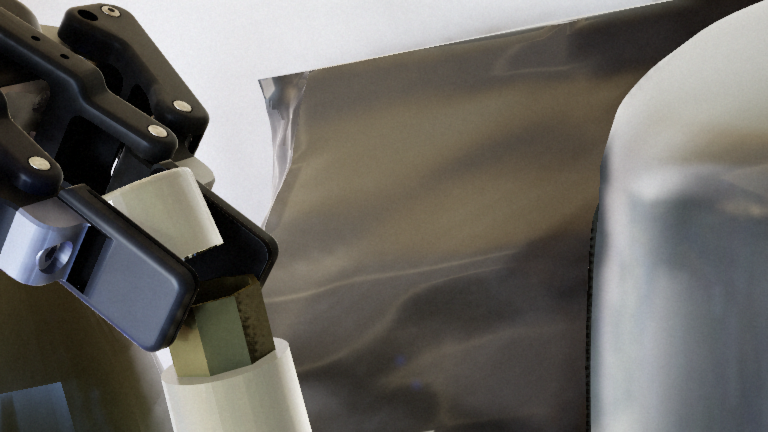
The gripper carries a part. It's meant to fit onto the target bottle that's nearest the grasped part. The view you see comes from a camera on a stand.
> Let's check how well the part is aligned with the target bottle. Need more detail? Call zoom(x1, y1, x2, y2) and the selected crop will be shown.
zoom(0, 20, 340, 360)
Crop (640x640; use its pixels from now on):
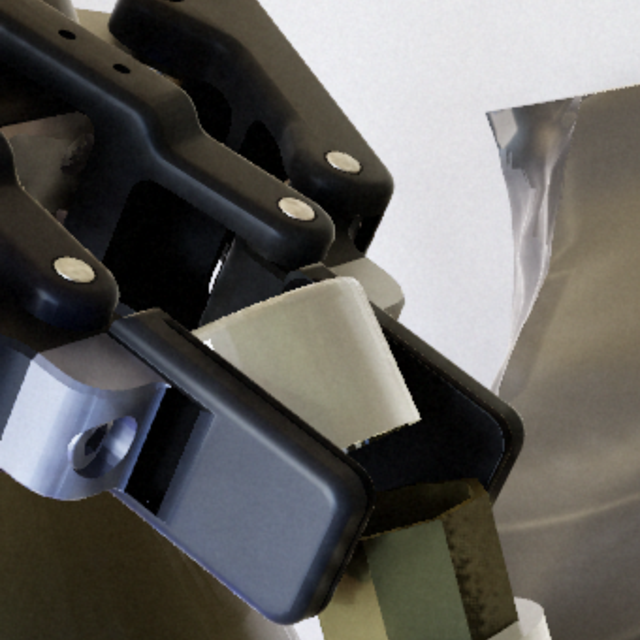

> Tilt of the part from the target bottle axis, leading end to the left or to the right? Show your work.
Leading end at [306, 466]
10 mm back along its center line: [274, 392]
If it were straight, that would be at [286, 390]
The difference has a component of 11.7 px to the left
At about 8.17 px/mm, that's 11.7 / 8.17 = 1.4 mm
Its top leans asin(1.4 / 10) = 8° that way, so its leading end points to the right
Answer: right

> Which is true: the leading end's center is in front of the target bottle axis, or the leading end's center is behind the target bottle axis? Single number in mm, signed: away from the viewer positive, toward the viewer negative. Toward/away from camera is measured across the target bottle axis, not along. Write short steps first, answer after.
Leading end at [306, 466], target bottle at [389, 510]
Gap along the axis ≈ 7.1 mm
Pushed straight on, it lands at [320, 520]
Its miss has a component of 7.1 px away from the viewer
Scale that way ≈ 1.79 px/mm
Offset = 7.1 / 1.79 = 4.0 mm
Answer: 4.0

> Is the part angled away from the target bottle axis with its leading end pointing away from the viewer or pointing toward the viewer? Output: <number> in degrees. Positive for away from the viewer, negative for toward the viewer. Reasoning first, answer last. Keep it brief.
If it were straight, the part would be seen about 78° from end-on
It's seen about 92° from end-on
Its top leans 92 - 78 = 14° away from the viewer, so its leading end points toward the viewer
Answer: -14

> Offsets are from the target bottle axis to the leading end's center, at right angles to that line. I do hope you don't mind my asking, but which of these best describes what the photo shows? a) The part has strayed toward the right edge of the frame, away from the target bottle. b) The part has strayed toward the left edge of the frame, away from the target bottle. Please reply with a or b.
b

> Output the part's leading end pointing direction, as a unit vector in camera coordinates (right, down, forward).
[0.39, 0.92, 0.00]
